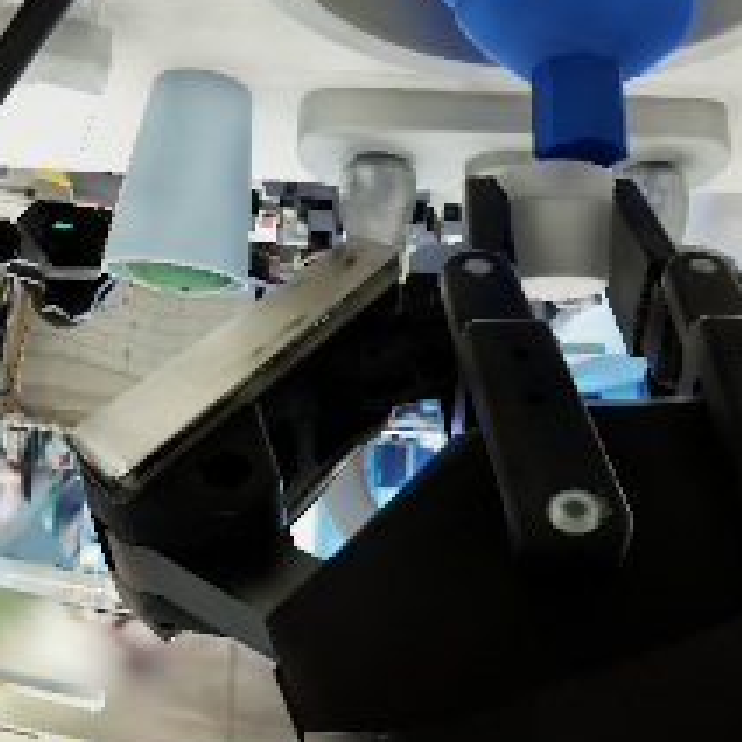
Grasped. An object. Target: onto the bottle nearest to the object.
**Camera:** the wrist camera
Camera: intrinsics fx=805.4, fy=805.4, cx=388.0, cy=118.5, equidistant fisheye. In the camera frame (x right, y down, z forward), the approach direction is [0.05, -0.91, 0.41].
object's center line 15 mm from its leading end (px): (555, 250)
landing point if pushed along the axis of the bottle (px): (553, 166)
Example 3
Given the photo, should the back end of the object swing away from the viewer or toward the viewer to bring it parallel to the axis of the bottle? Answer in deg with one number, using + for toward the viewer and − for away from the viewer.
-2
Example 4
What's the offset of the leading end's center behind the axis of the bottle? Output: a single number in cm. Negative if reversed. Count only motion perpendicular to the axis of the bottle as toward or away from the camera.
0.6
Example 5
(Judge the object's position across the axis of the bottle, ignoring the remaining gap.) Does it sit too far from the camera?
Yes.
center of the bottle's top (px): (581, 155)
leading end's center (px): (553, 181)
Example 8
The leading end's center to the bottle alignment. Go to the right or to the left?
right
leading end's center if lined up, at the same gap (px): (582, 171)
